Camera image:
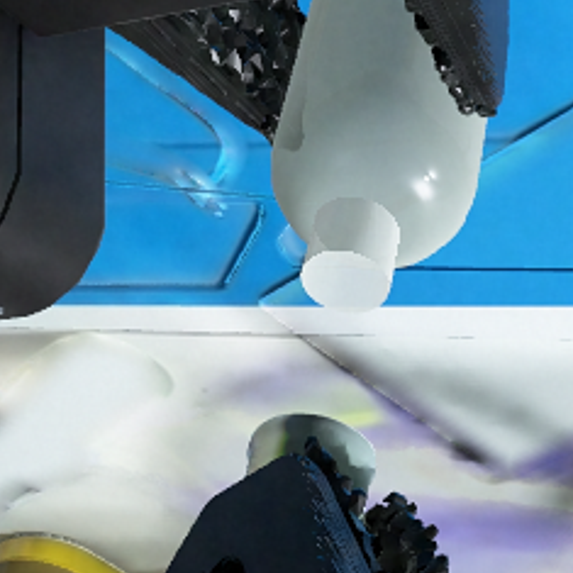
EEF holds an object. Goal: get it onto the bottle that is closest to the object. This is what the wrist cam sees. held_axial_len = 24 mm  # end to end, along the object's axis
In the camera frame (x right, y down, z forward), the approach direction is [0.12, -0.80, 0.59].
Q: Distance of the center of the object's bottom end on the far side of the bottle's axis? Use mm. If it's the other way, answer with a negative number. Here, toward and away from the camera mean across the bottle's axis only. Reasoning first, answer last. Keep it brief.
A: Leading end at [313, 453], bottle at [345, 282]
Gap along the axis ≈ 21.9 mm
Pushed straight on, it lands at [342, 312]
Its miss has a component of 29.6 px to the far side
Scale that way ≈ 5.51 px/mm
Offset = 29.6 / 5.51 = 5.4 mm
Final answer: 5.4
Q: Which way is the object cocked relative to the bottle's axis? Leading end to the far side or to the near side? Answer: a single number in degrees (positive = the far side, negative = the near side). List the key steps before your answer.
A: If it were straight, the object would be seen about 54° from end-on
It's seen about 54° from end-on
Its tail end leans 54 - 54 = 0°
Final answer: 0
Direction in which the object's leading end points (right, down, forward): [0.12, -0.80, 0.59]
